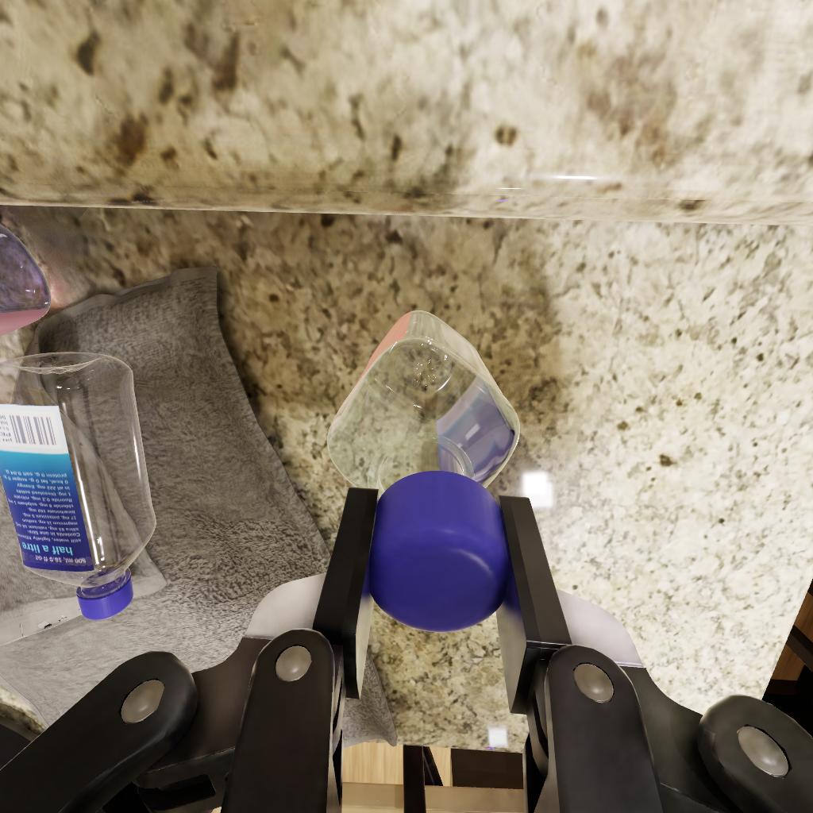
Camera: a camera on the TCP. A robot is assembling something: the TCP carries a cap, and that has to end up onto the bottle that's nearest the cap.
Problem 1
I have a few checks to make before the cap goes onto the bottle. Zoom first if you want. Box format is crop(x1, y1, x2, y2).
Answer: crop(310, 430, 570, 690)
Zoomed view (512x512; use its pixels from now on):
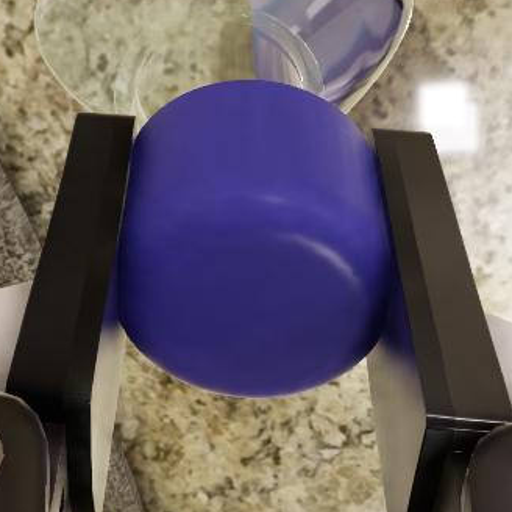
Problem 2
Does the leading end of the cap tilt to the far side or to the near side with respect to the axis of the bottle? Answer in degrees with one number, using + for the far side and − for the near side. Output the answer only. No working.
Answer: -6
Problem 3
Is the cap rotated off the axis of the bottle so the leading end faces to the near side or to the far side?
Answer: Near side
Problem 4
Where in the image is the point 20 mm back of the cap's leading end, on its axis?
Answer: (250, 316)
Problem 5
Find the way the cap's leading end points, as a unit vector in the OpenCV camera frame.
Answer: [0.06, -0.42, 0.90]
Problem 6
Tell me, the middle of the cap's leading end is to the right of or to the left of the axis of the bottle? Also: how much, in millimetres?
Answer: Right, 4 mm
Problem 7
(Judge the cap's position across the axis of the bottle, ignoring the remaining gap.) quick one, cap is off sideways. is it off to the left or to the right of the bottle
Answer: to the right
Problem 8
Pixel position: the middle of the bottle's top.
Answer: (218, 154)
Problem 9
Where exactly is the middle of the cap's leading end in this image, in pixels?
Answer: (250, 183)
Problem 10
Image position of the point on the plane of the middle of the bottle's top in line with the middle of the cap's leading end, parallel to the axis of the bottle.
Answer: (248, 150)
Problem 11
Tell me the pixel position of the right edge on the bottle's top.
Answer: (314, 154)
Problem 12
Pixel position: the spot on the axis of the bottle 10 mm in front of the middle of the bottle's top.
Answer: (217, 199)
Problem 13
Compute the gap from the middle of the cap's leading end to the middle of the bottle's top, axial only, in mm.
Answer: 7 mm
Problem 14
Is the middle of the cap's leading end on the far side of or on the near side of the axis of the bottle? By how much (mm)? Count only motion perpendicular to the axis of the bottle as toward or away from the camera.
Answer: Near side, 1 mm
